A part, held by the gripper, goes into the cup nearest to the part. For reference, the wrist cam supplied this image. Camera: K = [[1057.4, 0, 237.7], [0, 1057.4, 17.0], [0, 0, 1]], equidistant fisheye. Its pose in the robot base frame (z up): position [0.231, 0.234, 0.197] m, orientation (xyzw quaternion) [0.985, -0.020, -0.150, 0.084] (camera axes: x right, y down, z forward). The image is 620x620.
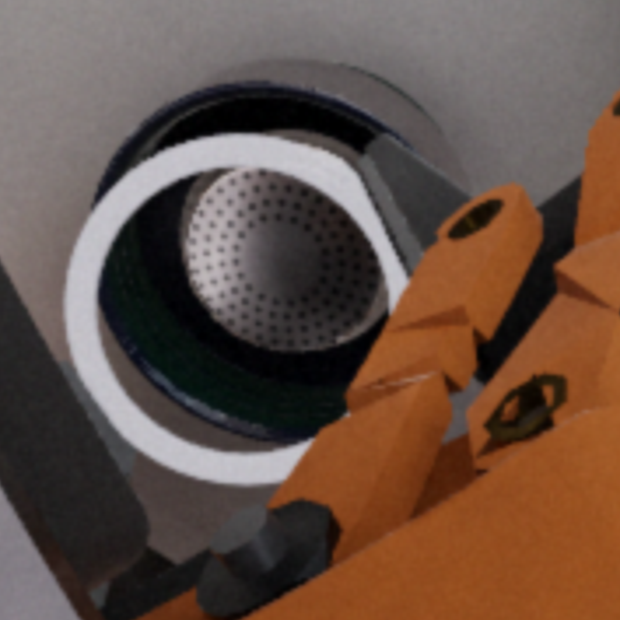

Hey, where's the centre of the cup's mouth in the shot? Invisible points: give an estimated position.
(270, 276)
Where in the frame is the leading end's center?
(241, 313)
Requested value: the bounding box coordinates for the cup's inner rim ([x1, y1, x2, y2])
[96, 93, 459, 436]
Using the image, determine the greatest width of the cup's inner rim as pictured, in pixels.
376
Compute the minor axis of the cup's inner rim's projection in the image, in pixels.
331
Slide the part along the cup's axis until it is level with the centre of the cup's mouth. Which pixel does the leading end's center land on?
(257, 288)
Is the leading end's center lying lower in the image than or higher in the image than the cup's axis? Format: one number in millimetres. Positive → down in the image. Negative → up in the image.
2.7
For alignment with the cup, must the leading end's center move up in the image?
yes
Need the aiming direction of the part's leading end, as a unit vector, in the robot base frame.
[-0.18, -0.26, -0.95]
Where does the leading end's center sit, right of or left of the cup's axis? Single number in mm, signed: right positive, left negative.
-2.2
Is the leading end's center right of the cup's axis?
no
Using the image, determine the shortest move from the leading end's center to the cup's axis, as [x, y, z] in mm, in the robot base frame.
[2.4, 2.6, 0.0]
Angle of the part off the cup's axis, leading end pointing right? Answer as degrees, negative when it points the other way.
-9
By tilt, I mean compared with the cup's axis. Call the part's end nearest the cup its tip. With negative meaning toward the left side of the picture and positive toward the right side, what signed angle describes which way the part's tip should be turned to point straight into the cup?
+9°
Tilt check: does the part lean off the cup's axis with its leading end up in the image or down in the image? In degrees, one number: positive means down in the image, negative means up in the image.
16
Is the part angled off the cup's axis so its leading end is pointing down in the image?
yes
